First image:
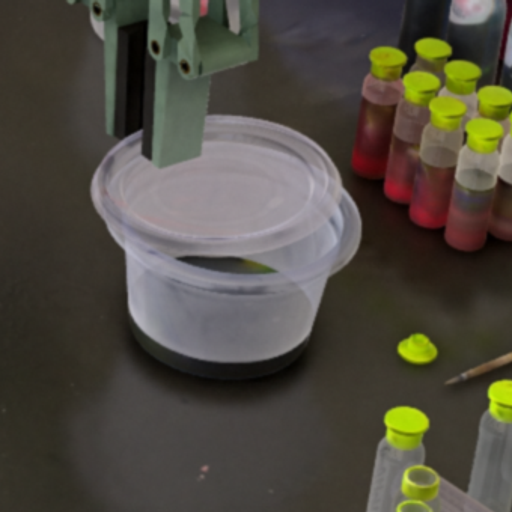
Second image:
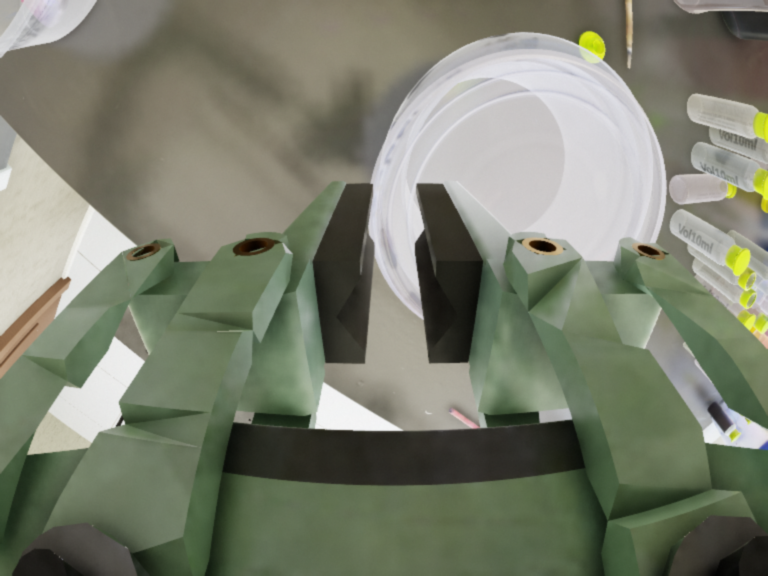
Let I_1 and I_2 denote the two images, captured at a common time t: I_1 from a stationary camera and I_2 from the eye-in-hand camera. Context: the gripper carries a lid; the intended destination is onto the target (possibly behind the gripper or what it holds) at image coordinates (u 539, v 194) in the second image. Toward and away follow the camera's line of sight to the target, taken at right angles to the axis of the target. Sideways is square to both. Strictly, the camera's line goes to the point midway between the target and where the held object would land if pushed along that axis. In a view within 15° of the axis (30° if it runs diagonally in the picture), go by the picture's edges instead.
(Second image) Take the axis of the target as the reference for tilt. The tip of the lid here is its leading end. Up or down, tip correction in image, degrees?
Down 6°
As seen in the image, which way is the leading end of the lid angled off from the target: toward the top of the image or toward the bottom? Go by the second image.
top
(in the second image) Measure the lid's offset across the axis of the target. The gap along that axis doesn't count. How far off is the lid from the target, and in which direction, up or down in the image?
7.5 mm down
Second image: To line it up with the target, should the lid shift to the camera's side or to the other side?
the other side
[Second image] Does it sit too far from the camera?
No.
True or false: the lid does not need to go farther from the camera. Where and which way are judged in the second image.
False
